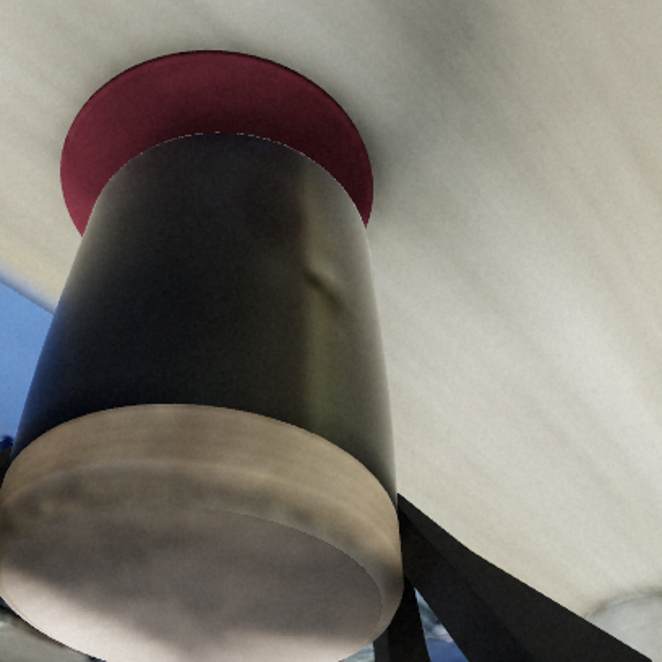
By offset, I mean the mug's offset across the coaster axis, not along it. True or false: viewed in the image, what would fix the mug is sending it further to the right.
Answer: False

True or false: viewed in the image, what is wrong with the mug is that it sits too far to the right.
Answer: True

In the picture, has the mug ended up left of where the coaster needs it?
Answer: No

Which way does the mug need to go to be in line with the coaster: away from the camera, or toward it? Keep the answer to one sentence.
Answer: It needs to go toward the camera.

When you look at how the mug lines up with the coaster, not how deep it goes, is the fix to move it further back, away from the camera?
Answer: No

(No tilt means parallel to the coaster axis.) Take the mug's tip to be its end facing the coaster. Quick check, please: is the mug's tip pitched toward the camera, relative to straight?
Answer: No
